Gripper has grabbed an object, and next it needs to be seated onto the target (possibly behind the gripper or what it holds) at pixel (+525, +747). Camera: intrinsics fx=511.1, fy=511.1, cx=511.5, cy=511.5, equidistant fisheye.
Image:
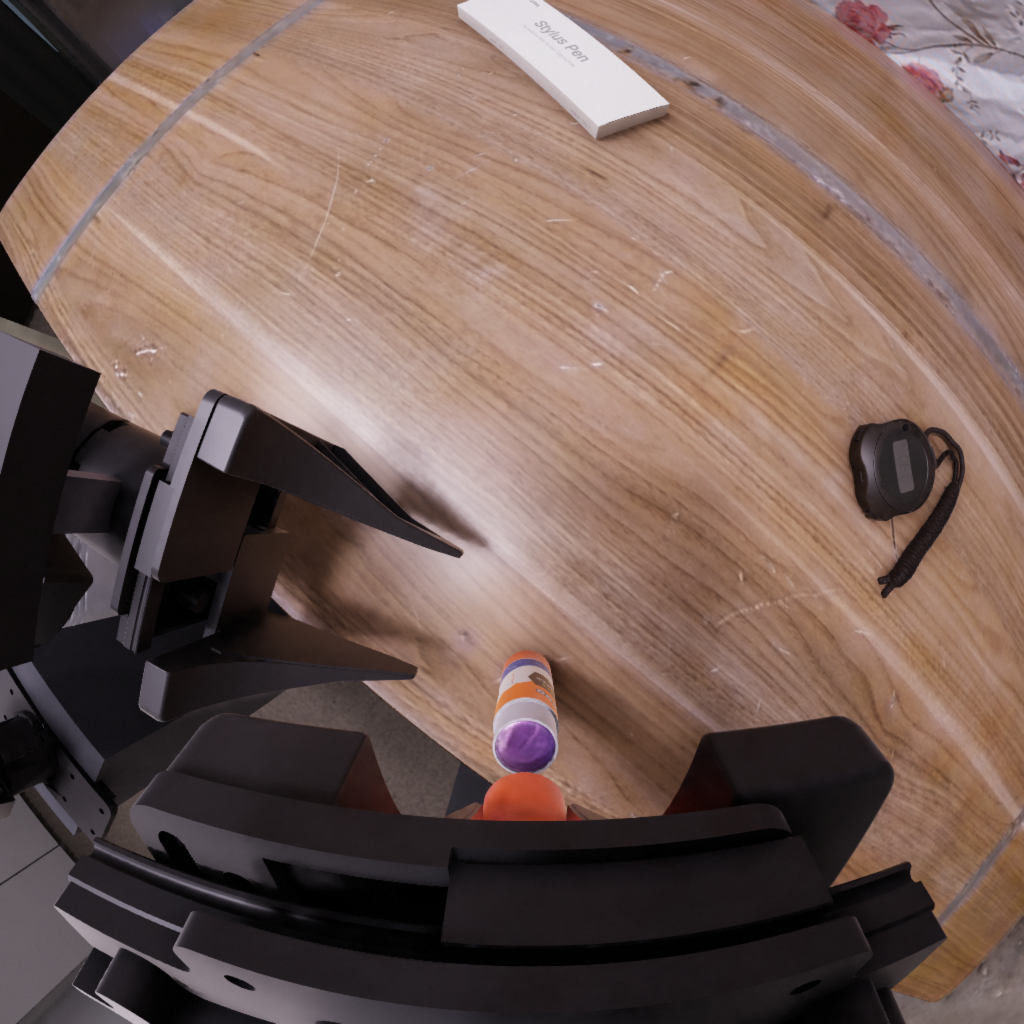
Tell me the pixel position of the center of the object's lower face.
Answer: x=524, y=806
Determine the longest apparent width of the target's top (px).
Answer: 66 px
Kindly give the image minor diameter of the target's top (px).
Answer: 57 px
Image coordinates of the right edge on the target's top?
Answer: x=558, y=748
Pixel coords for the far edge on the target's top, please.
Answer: x=524, y=776
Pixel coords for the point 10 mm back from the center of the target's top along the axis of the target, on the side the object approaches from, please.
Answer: x=525, y=759
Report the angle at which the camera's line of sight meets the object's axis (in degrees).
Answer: 31 degrees
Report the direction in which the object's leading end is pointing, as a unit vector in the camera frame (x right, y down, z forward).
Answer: [0.02, 0.03, 1.00]
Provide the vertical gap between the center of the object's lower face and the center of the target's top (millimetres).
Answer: 24 mm
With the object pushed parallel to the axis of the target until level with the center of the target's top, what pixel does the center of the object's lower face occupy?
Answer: x=524, y=773
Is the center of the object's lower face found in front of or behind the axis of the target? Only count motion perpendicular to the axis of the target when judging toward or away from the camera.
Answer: behind
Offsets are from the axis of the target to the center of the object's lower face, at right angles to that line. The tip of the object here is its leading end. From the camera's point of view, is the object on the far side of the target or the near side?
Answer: The far side
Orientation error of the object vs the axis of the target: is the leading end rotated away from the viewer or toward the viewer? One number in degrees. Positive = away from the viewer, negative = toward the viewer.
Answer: 1
